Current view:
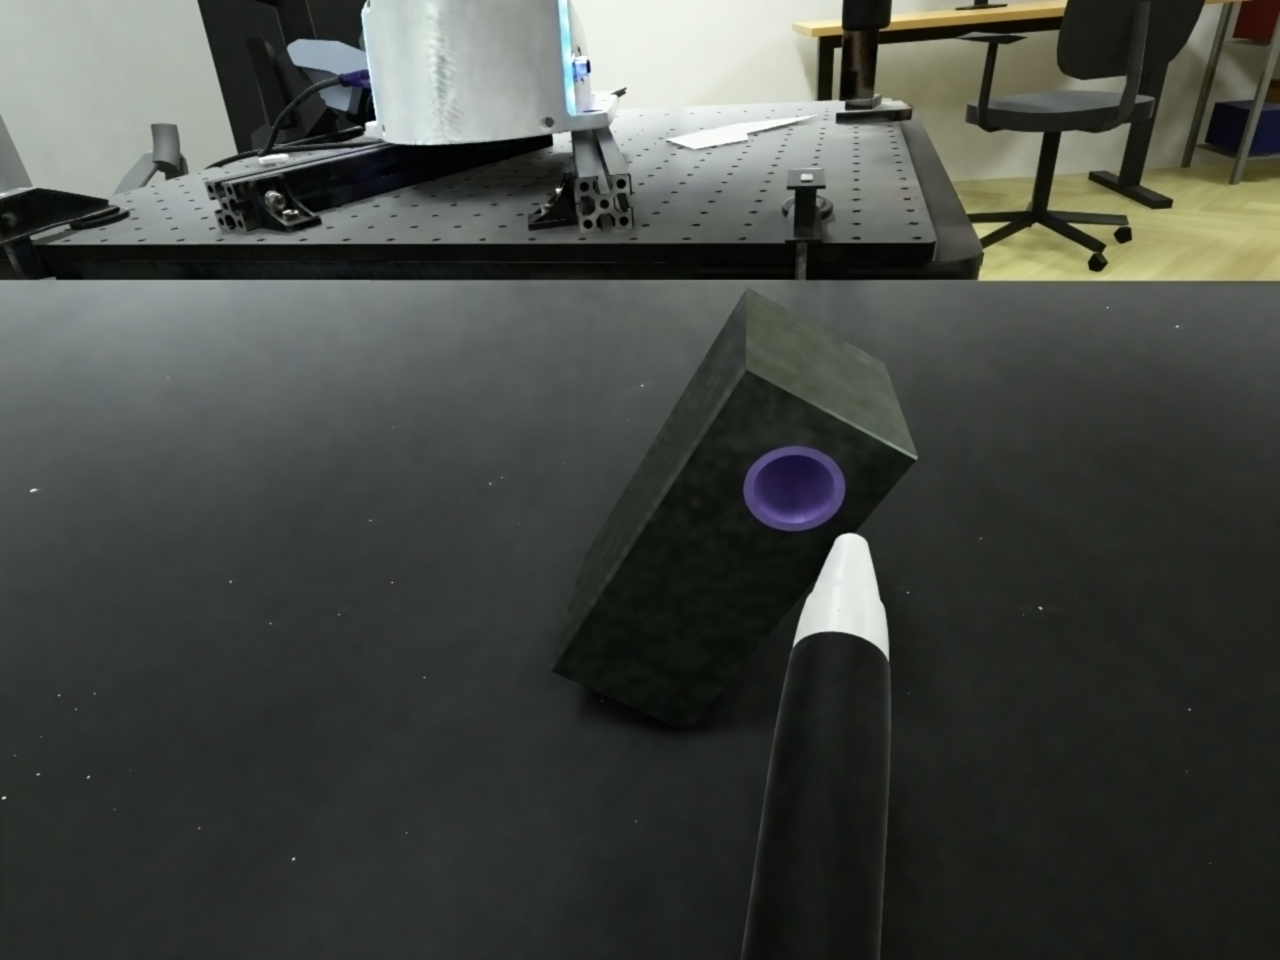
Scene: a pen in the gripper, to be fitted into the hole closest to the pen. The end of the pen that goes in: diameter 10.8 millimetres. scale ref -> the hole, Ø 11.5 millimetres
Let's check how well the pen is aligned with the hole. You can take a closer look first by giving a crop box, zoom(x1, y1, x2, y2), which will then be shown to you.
zoom(620, 410, 1110, 900)
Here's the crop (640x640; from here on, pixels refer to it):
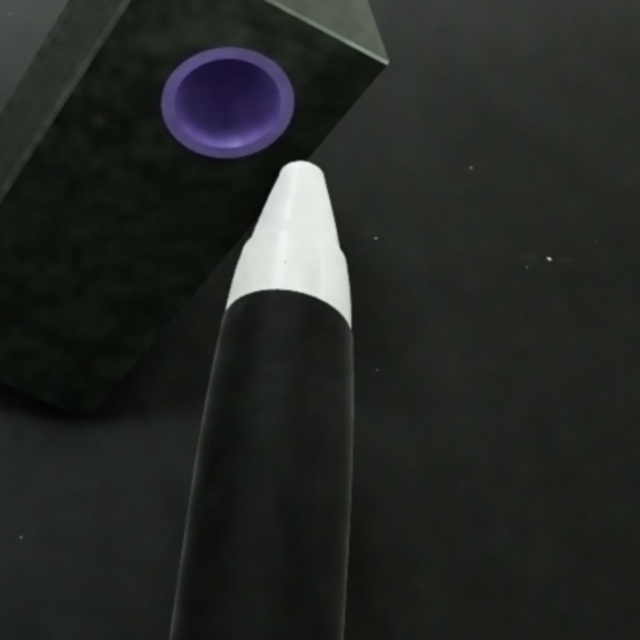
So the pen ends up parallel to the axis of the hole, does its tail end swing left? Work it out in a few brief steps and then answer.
Leading end at [302, 174]
30 mm back along its center line: [274, 451]
If it were straight, that would be at [346, 420]
The difference has a component of 75.7 px left
At about 14.0 px/mm, that's 75.7 / 14.0 = 5.4 mm
Its tail end leans asin(5.4 / 30) = 10° that way, so its leading end points right
=> No
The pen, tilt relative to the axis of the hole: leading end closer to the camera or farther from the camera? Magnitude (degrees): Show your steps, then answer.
Leading end at [302, 174]
30 mm back along its center line: [274, 451]
If it were straight, that would be at [346, 420]
The difference has a component of 35.5 px farther from the camera
At about 9.32 px/mm, that's 35.5 / 9.32 = 3.8 mm
Its tail end leans asin(3.8 / 30) = 7° that way, so its leading end points closer to the camera
=> Closer, 7°
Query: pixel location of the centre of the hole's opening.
[227, 104]
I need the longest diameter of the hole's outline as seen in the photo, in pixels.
107 px
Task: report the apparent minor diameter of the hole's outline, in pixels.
89 px
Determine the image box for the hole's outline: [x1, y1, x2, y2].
[173, 58, 281, 147]
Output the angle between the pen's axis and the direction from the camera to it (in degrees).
44°
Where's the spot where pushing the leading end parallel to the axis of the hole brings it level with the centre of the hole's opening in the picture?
[288, 95]
